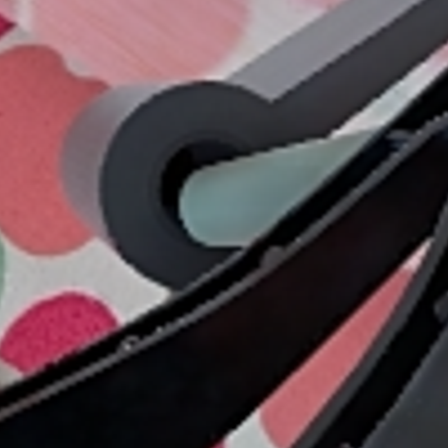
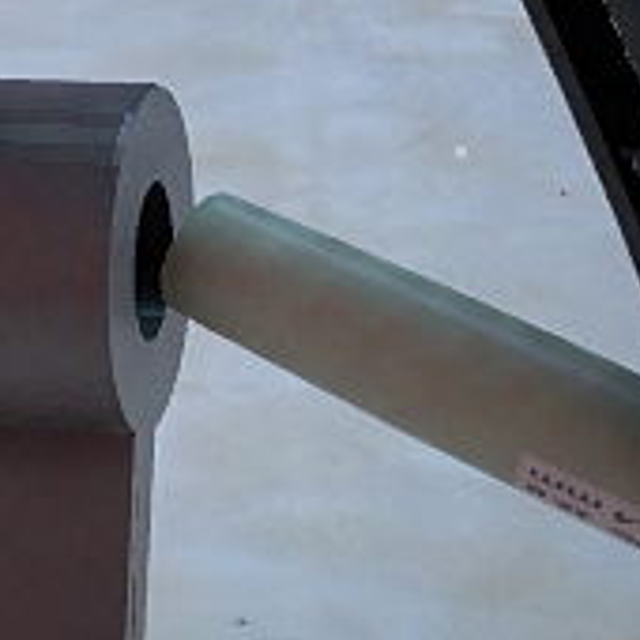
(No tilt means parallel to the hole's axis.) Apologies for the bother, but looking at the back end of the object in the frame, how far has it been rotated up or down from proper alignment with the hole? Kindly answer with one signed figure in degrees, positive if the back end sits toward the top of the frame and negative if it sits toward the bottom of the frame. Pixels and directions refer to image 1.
+8°
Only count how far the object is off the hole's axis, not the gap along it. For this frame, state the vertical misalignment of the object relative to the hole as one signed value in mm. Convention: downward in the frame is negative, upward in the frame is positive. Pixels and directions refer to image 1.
-2.0 mm
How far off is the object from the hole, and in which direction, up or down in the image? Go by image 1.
2.0 mm down
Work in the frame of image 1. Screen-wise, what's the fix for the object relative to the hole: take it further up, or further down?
Take it further up on the screen.
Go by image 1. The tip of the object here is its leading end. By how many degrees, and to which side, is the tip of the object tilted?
21° to the left
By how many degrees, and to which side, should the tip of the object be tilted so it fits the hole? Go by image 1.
21° to the right
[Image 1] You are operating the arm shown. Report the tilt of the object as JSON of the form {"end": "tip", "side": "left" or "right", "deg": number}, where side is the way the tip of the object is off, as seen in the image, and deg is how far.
{"end": "tip", "side": "left", "deg": 21}
